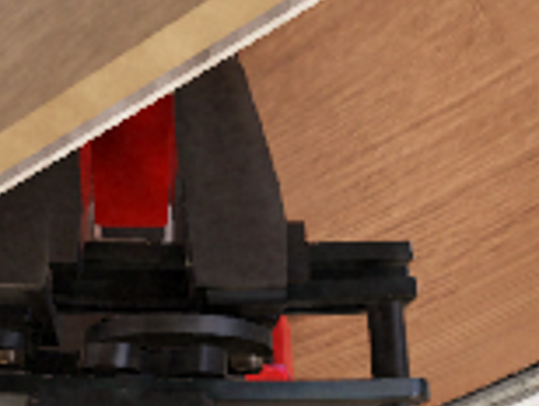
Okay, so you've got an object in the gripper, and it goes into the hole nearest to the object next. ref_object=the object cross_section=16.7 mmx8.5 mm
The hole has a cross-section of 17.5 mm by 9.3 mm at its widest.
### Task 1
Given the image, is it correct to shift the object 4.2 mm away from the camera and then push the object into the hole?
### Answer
No. Swing the object's back end 3° towards the camera, pivoting on its leading end. Twist it 3° clockwise, as seen from its back end. Then make that move, and slide it straight in.

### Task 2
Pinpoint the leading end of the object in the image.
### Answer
(131, 212)

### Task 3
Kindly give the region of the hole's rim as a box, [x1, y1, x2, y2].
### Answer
[93, 205, 167, 240]

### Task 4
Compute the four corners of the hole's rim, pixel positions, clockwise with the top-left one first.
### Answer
(97, 205), (167, 209), (165, 240), (93, 236)

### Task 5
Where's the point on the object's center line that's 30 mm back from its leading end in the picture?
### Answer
(130, 126)

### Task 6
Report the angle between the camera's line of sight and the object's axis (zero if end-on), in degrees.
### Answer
36°

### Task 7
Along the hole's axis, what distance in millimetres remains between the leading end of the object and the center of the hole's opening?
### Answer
11.0 mm

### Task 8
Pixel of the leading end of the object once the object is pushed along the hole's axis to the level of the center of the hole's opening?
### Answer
(131, 237)

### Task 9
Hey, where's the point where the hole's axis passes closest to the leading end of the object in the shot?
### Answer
(131, 198)
